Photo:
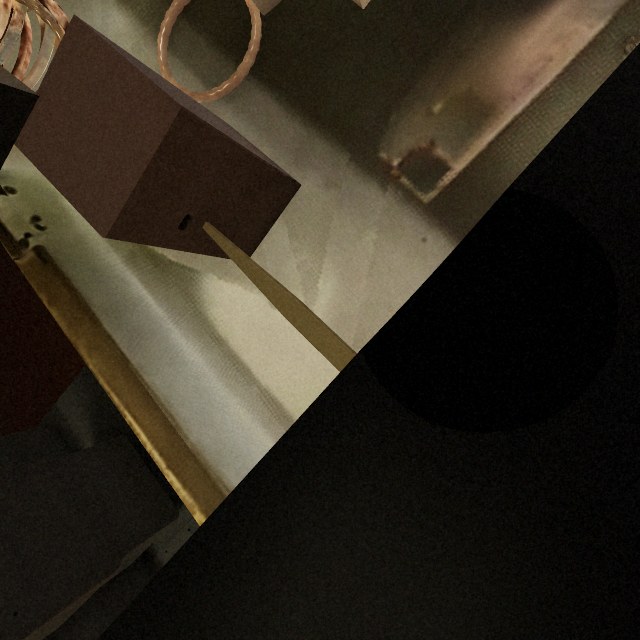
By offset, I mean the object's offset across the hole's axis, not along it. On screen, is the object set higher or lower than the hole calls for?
higher
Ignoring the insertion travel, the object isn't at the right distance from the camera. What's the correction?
Move it farther from the camera.
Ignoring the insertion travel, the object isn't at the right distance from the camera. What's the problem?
It's too close to the camera.
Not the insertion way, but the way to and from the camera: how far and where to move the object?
3.1 mm farther from the camera
